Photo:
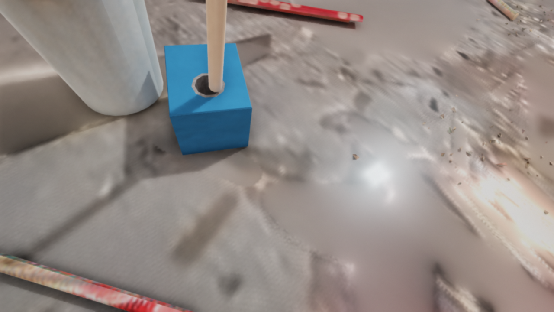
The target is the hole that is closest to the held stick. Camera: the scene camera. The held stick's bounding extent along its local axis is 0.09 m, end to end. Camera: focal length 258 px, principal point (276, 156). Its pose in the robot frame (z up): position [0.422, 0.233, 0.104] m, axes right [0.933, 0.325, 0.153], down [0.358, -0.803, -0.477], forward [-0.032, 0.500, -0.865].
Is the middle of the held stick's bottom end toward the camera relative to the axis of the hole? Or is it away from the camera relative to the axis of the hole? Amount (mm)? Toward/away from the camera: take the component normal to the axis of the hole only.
toward, 2.8 mm
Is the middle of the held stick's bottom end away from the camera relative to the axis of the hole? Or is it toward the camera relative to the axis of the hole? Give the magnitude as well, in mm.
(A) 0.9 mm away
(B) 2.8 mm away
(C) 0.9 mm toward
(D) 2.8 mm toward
D
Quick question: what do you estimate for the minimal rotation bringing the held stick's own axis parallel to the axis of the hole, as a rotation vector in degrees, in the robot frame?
[-10, -9, 0]
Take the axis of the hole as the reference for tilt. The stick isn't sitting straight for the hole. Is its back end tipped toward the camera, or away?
Toward
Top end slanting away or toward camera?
toward
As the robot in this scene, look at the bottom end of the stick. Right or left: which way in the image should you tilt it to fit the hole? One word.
right
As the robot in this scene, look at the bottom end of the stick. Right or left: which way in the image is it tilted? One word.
left
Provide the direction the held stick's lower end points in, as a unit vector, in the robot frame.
[-0.15, 0.18, -0.97]
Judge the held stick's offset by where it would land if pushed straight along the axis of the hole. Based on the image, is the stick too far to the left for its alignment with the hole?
No
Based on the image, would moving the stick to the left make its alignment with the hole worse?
No
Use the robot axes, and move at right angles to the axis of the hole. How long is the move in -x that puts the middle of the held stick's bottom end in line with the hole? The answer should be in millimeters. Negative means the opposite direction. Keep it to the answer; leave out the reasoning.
3.5
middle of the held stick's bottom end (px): (215, 86)
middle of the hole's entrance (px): (208, 84)
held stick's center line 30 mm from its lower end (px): (216, 27)
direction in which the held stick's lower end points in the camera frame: [-0.23, 0.27, 0.94]
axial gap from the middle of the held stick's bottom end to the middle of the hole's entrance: 1.7 mm
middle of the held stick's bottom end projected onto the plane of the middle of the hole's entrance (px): (215, 90)
